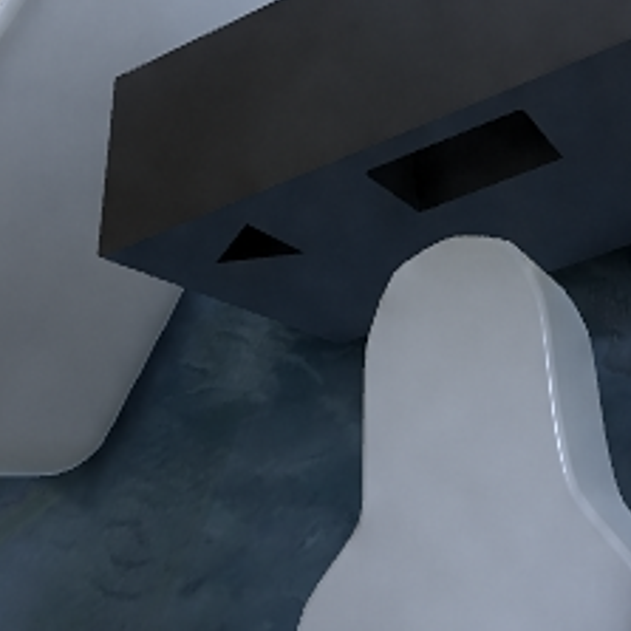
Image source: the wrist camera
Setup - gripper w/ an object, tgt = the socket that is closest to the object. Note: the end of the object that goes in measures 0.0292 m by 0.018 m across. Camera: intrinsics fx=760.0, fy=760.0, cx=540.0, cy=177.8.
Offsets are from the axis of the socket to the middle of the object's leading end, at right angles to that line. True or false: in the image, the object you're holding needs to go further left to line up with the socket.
False
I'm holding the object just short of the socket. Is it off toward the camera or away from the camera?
It's off toward the camera.
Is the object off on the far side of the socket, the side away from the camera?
No
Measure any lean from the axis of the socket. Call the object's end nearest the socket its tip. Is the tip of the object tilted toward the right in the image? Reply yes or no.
yes
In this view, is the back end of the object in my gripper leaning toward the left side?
Yes
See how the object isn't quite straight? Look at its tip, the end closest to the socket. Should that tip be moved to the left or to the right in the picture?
Left
